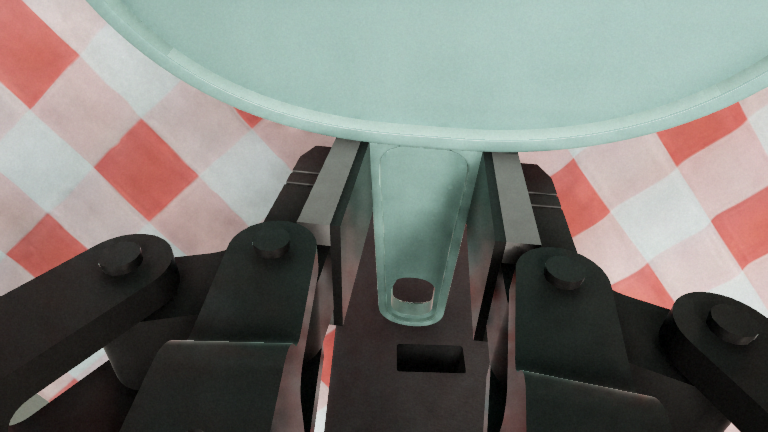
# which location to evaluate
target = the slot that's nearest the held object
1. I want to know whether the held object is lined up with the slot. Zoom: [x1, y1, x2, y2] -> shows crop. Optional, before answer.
[120, 42, 510, 432]
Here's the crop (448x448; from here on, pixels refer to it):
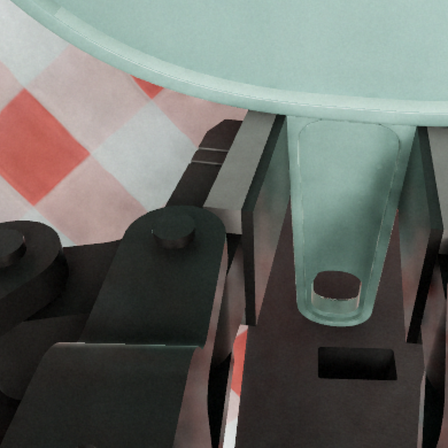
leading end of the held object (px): [333, 314]
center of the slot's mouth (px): [356, 363]
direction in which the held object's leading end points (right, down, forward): [0.00, 0.63, 0.77]
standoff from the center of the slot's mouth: 22.4 mm
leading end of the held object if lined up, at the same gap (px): [364, 316]
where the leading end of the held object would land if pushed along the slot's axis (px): [328, 360]

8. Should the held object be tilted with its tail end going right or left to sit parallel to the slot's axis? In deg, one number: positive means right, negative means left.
0

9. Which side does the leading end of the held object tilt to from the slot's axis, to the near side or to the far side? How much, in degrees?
11° to the far side

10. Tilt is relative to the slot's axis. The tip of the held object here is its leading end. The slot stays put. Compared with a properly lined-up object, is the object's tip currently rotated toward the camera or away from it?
The tip is rotated 11° away from the camera.

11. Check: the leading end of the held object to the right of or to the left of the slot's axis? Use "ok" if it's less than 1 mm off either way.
left

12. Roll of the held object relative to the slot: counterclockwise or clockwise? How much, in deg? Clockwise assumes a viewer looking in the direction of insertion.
6° clockwise
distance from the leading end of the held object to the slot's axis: 8.6 mm
